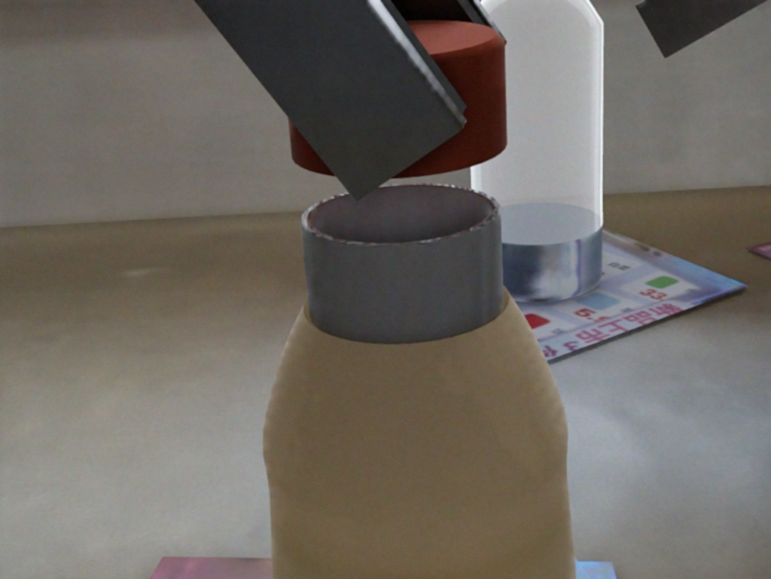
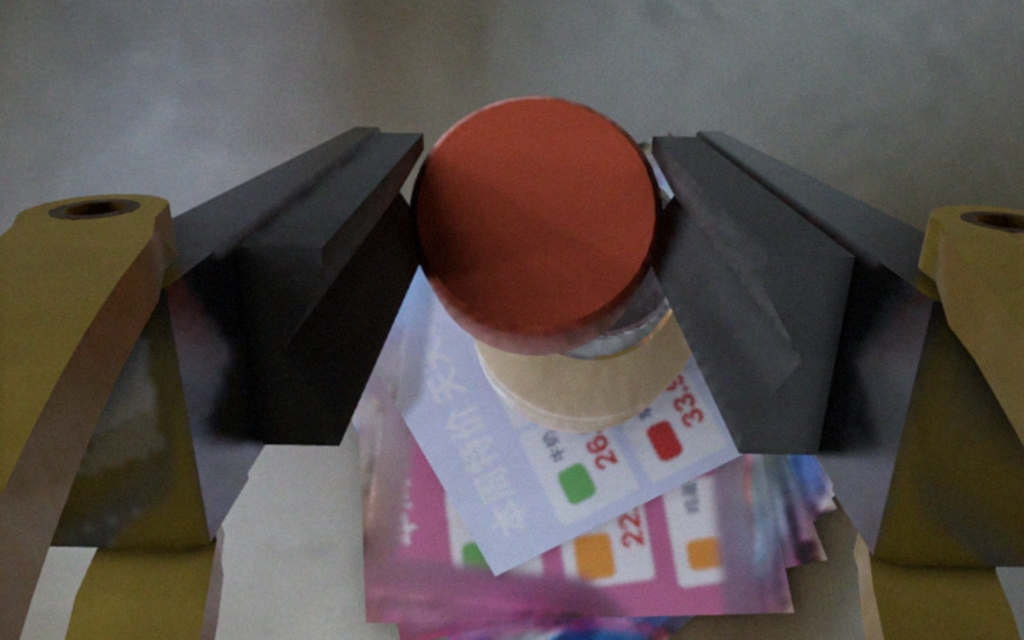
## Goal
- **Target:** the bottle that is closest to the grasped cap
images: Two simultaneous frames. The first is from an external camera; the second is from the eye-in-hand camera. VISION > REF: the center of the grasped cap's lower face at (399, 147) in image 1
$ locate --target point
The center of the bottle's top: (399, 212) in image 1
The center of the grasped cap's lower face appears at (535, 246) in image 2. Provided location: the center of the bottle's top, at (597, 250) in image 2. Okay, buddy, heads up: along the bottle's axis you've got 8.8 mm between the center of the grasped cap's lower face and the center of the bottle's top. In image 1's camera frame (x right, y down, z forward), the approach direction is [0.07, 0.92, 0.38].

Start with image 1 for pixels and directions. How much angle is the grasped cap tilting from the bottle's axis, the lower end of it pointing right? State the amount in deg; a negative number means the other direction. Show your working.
Lower end at (399, 147)
10 mm back along its center line: (395, 93)
If it were straight, that would be at (395, 93)
The difference has a component of 0.2 px right
At about 5.49 px/mm, that's 0.2 / 5.49 = 0.0 mm
Its top leans asin(0.0 / 10) = 0° that way
Final answer: 0
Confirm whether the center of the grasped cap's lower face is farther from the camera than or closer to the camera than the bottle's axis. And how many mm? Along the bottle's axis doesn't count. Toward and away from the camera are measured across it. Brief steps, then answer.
Image 1: lower end at (399, 147), bottle at (399, 212)
Image 2: lower end at (535, 246), bottle at (597, 250)
Let g be the gap along the axis, d the offset away from image 1's camera, and s the offset to the right in image 1
s ≈ 0.6 mm
In image 1 it looks 12.1 mm out along the axis: 0.95 g + 0.31 d = 12.1
In image 2 it looks -11.0 mm across the axis (right is positive): -0.9 d - 0.45 s = -11.0
Solving: g = 8.8 mm, d = 11.9 mm
Final answer: Farther, 11.9 mm
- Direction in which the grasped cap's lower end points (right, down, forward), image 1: [0.06, 0.92, 0.38]
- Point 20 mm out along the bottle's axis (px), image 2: (605, 216)
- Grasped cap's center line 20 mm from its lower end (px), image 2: (535, 209)
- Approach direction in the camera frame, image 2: [0.04, 0.19, 0.98]
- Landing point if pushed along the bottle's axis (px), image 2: (535, 260)
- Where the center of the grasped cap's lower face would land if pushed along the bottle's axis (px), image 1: (401, 192)
